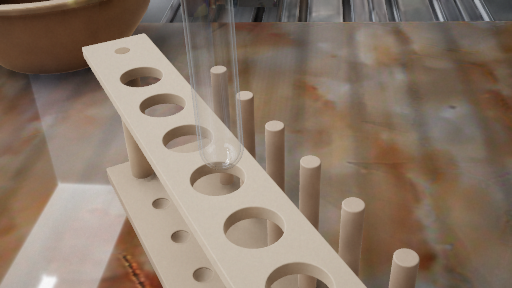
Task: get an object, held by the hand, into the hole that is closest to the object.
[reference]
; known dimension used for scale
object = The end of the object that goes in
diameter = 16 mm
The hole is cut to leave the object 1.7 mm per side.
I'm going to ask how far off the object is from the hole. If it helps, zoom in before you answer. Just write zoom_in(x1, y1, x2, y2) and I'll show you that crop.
zoom_in(40, 0, 290, 250)
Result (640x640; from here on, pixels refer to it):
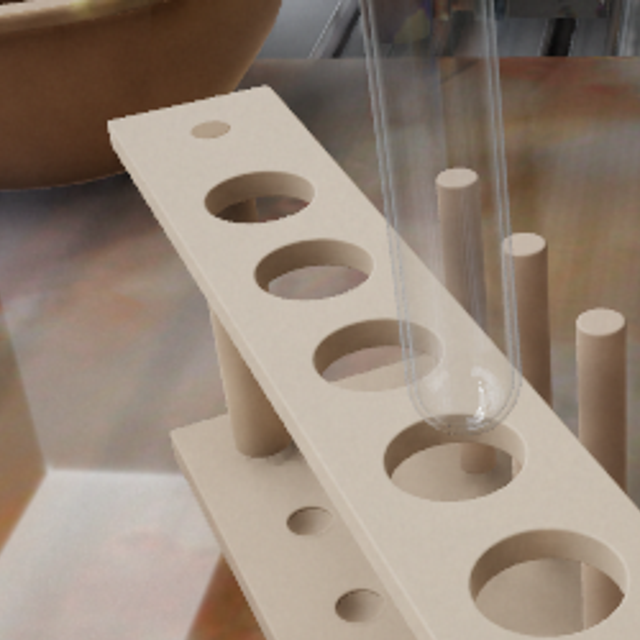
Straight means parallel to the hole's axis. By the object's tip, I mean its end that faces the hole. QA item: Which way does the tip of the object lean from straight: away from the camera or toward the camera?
The tip leans 3° toward the camera.
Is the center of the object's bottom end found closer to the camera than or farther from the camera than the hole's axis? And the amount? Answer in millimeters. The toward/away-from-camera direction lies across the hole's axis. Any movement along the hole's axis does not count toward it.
5 mm farther
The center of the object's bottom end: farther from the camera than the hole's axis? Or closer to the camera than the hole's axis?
Farther
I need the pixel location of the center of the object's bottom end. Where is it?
(468, 425)
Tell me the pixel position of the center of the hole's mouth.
(455, 455)
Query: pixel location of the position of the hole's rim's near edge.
(458, 500)
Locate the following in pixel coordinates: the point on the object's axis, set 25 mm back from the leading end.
(453, 269)
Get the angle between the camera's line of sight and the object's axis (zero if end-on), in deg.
56
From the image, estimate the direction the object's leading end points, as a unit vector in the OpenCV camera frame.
[0.05, 0.85, 0.53]
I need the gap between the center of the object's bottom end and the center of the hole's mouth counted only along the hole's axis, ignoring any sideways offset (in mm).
1
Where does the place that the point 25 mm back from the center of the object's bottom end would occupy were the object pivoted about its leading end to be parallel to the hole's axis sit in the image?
(457, 274)
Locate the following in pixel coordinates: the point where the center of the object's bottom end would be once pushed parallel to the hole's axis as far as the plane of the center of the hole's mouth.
(469, 434)
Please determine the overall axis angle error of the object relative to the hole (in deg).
3
